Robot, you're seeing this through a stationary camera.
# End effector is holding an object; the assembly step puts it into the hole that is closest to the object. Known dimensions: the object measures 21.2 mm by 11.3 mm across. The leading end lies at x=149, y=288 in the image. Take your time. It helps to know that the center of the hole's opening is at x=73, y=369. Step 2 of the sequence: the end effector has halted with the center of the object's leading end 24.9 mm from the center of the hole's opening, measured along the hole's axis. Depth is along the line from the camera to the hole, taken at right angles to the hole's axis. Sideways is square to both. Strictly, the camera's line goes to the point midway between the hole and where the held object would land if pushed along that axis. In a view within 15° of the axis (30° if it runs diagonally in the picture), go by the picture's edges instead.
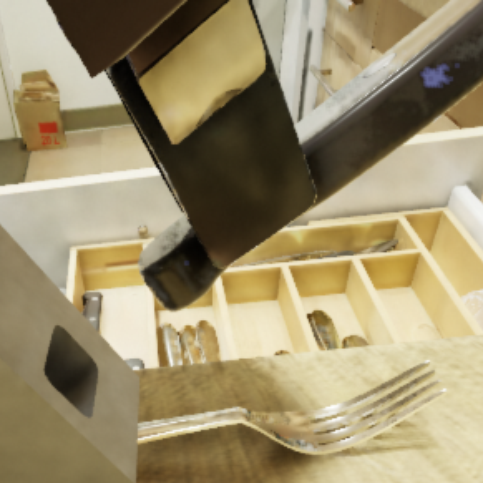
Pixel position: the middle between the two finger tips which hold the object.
x=244, y=204
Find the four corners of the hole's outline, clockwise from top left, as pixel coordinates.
x=55, y=319, x=99, y=365, x=91, y=423, x=41, y=374
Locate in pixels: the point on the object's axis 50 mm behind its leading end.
x=369, y=118
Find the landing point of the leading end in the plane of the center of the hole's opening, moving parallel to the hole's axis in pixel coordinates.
x=65, y=356
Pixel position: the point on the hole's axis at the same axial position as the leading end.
x=157, y=303
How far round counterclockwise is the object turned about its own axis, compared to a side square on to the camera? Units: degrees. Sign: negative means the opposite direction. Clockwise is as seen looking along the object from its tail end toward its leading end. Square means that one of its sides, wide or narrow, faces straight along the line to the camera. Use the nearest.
+16
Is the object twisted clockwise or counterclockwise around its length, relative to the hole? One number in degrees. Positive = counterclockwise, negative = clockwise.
-2
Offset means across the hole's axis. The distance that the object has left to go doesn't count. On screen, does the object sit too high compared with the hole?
Yes
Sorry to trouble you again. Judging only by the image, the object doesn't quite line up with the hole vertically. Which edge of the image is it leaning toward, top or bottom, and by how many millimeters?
Top, 3 mm
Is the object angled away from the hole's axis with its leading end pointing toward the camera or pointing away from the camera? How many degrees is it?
Toward, 9 degrees
